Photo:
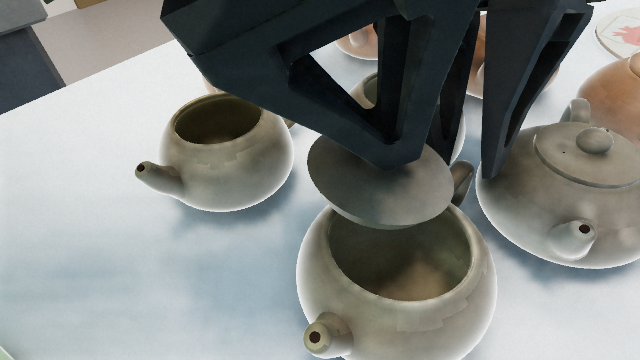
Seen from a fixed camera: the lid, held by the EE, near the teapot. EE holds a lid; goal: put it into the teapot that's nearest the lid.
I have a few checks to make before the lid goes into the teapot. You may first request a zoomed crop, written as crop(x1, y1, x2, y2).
crop(300, 60, 600, 360)
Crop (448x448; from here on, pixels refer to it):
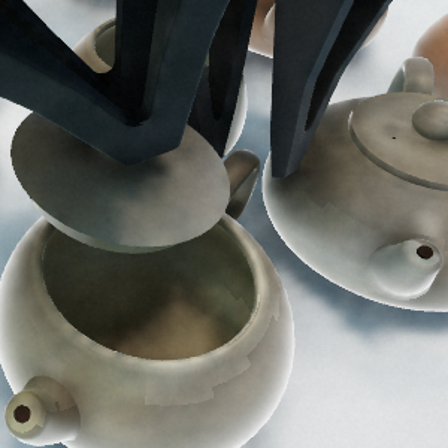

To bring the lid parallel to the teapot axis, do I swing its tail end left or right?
Left

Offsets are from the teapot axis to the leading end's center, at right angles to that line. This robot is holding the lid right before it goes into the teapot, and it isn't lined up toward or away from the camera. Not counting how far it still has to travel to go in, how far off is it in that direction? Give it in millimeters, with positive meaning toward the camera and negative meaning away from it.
-20.6 mm

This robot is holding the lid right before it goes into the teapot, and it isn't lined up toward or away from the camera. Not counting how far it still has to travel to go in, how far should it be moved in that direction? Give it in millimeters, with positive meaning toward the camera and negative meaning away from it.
+20.6 mm

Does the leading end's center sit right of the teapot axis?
No

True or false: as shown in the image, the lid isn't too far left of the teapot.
False

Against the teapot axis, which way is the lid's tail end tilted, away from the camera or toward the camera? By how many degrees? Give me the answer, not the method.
Away, 3°

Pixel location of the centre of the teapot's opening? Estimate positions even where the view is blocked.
(146, 263)

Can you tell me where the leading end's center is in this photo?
(113, 182)

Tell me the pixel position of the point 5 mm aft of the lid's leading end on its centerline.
(117, 169)

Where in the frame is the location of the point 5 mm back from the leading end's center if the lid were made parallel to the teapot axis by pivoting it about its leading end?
(114, 169)

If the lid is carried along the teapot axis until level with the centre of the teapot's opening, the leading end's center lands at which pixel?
(111, 199)

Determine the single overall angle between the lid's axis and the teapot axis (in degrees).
10°
